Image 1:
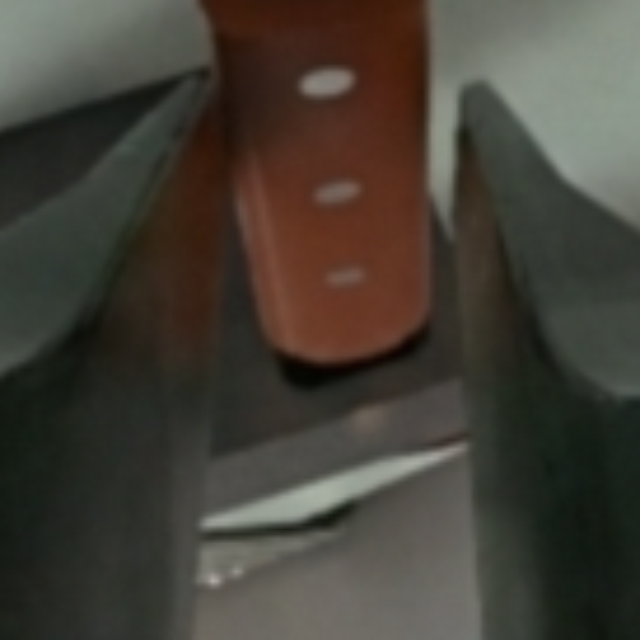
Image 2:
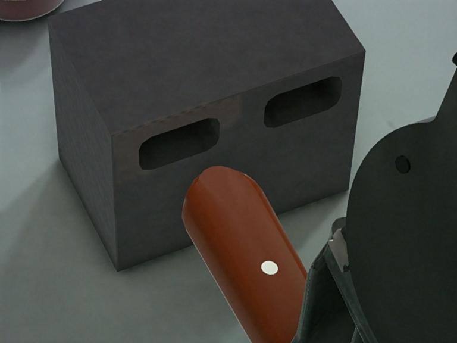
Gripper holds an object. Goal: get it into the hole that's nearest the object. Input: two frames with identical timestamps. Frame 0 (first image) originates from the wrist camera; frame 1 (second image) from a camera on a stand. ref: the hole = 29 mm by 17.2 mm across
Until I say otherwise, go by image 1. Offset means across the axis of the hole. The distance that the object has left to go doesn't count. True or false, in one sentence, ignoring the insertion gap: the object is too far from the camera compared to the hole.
False, it is not too far from the camera.
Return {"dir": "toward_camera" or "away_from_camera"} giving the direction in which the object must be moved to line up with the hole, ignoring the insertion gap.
{"dir": "away_from_camera"}
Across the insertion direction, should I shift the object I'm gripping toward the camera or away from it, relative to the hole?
I should shift it away from the camera.
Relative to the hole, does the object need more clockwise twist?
No.
